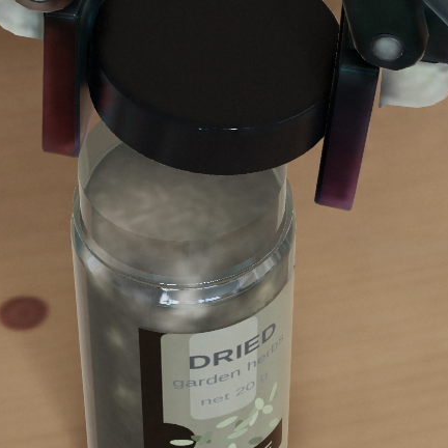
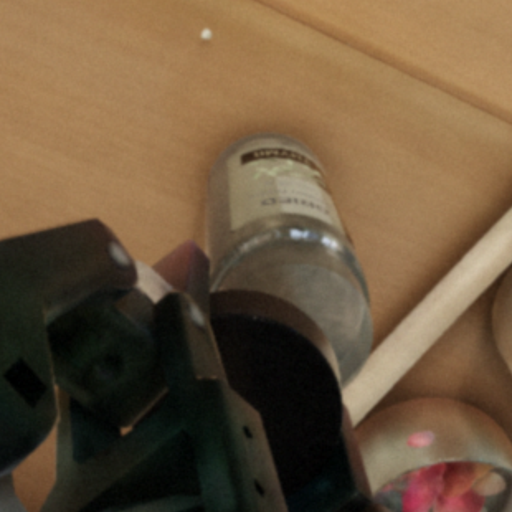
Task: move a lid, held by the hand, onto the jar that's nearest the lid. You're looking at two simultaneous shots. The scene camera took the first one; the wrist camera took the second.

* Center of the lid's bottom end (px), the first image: (213, 85)
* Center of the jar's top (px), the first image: (182, 163)
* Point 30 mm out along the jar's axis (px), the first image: (179, 31)
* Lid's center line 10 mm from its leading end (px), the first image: (219, 42)
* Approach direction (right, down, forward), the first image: [0.01, 0.62, 0.79]
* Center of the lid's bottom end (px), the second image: (238, 383)
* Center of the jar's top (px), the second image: (293, 337)
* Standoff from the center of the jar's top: 6 mm
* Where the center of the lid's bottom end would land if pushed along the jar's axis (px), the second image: (237, 366)
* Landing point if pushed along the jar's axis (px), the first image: (214, 109)

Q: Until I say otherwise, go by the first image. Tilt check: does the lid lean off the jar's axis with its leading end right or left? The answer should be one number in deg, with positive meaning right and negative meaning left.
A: -5

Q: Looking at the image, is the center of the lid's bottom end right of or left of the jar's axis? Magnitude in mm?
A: 6 mm right

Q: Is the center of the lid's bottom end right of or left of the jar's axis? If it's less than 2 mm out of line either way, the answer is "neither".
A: Right

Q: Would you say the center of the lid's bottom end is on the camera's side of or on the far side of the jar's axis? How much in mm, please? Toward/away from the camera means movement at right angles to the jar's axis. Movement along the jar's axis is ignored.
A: 13 mm to the far side
